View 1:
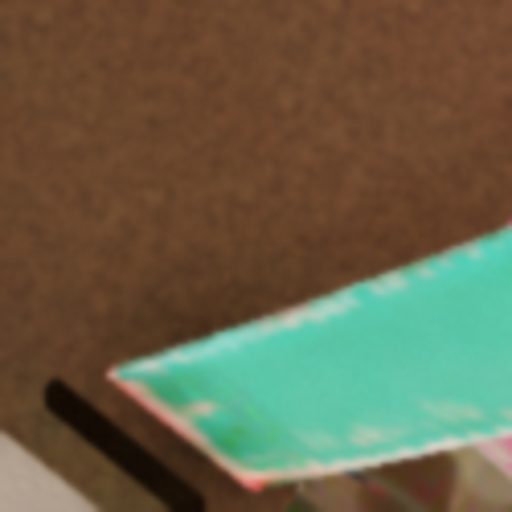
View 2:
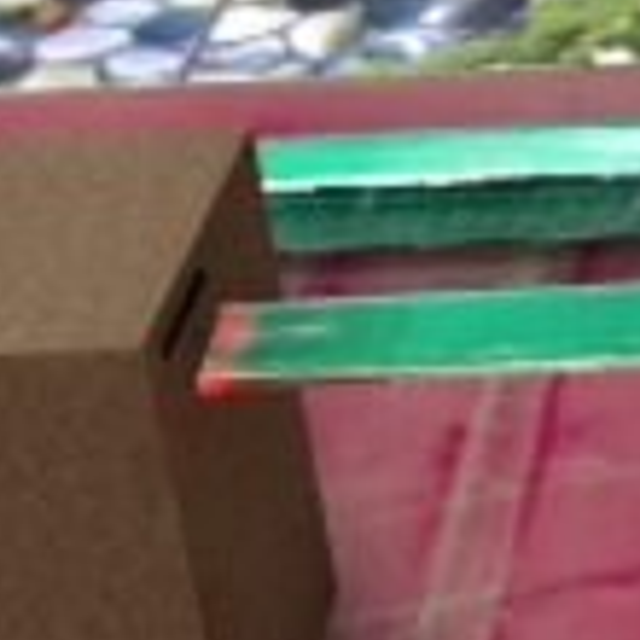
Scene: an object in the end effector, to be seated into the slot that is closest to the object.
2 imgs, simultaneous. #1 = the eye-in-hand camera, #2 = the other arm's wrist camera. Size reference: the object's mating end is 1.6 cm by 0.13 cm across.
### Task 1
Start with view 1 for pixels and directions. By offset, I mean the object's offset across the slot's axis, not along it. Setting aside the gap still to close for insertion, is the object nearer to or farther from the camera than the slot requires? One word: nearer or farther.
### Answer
farther
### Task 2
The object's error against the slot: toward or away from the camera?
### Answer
Away
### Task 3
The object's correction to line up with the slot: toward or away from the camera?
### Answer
Toward
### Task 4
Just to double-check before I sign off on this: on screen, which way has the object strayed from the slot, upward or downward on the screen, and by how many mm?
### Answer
Upward, 1.1 mm
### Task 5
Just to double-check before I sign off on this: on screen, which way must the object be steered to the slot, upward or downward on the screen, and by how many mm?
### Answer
Downward, 1.1 mm
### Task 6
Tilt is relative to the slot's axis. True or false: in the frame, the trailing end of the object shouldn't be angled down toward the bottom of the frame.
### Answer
False
